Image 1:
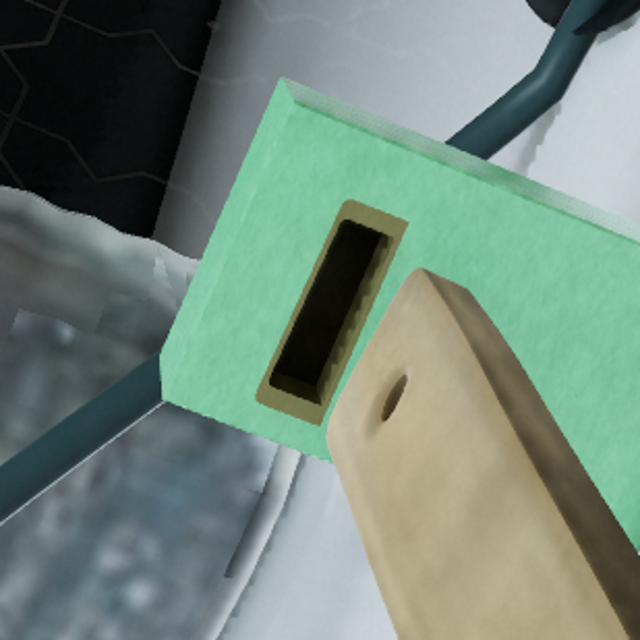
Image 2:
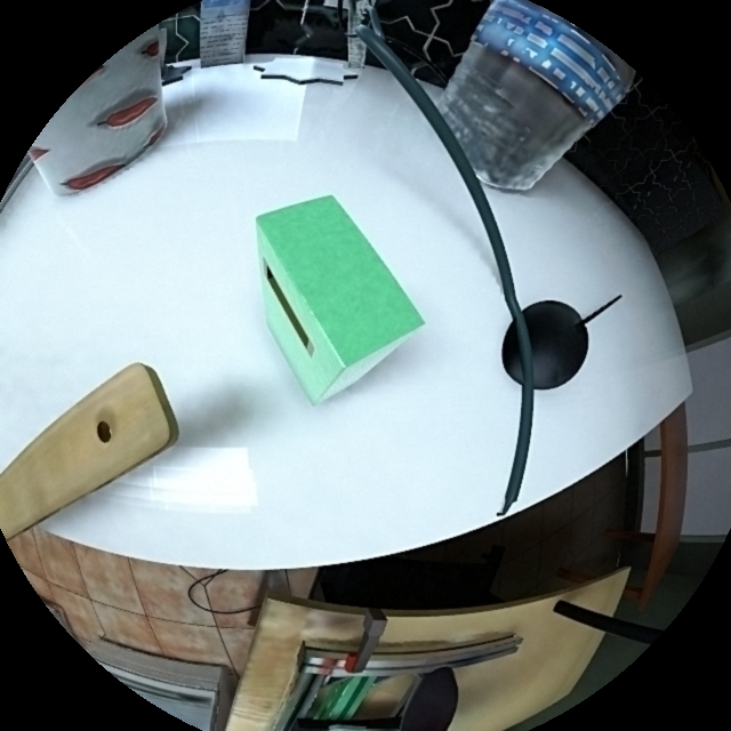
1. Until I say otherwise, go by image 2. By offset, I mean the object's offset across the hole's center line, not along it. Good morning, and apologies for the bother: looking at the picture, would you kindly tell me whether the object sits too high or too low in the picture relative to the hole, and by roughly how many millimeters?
Too low, by 6.0 mm
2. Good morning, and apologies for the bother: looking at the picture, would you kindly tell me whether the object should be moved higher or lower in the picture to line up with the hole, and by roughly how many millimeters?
Higher, by 6.0 mm
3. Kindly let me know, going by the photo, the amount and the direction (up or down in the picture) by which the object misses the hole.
Down, 6.0 mm
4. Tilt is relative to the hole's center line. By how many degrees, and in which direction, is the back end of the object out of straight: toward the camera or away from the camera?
2°, away from the camera
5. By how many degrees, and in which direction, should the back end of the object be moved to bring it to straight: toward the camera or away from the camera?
2°, toward the camera
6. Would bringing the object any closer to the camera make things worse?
Yes
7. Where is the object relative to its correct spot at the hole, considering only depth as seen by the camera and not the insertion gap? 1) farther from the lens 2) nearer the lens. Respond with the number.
2
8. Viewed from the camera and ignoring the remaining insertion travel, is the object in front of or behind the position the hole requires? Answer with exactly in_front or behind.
in_front
